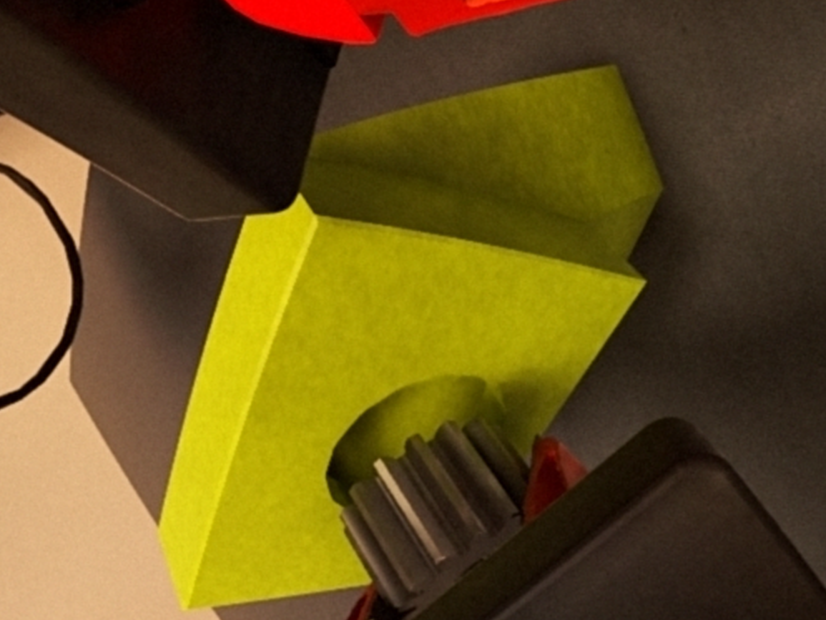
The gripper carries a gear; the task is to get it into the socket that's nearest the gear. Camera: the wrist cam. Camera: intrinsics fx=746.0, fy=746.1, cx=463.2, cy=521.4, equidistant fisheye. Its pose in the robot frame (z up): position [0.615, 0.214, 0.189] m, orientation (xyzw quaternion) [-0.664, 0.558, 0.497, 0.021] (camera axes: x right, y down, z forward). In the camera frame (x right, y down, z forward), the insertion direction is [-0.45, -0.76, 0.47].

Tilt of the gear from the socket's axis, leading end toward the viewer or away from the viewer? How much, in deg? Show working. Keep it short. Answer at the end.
If it were straight, the gear would be seen about 58° from end-on
It's seen about 64° from end-on
Its tail end leans 64 - 58 = 6° away from the viewer, so its leading end points toward the viewer
=> 6 degrees toward

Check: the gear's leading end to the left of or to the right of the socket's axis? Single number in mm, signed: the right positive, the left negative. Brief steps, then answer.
Leading end at (422, 481), socket at (418, 450)
Gap along the axis ≈ 8.4 mm
Pushed straight in, it lands at (407, 455)
Its miss has a component of 12.6 px to the left
Scale that way ≈ 4.29 px/mm
Offset = 12.6 / 4.29 = 2.9 mm
=> -2.9

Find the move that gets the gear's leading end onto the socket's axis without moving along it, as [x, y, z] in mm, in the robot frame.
[0.2, -1.1, -2.8]

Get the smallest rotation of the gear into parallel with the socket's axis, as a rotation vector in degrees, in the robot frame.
[-4, 3, 5]

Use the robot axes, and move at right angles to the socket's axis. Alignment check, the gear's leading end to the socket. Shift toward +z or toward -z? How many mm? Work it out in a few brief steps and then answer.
Move to the right ≈ 2.9 mm, along [0.28, -0.42, -0.86]
Move away from the viewer ≈ 0.7 mm, along [-0.90, 0.19, -0.39]
z: 2.9 × -0.86 + 0.7 × -0.39 = -2.8 mm
=> 2.8 mm -z

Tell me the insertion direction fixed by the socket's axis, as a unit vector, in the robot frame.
[0.33, 0.89, -0.33]

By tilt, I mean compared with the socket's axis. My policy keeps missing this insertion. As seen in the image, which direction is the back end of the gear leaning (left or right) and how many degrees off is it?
Right, 3 degrees

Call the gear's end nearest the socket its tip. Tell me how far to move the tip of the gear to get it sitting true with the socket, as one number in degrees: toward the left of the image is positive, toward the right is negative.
-3°
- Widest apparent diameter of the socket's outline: 197 px
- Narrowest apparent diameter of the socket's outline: 113 px
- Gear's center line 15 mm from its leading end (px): (456, 532)
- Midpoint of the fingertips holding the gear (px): (463, 523)
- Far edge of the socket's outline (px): (444, 494)
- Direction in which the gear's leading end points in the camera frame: [-0.52, -0.77, 0.37]
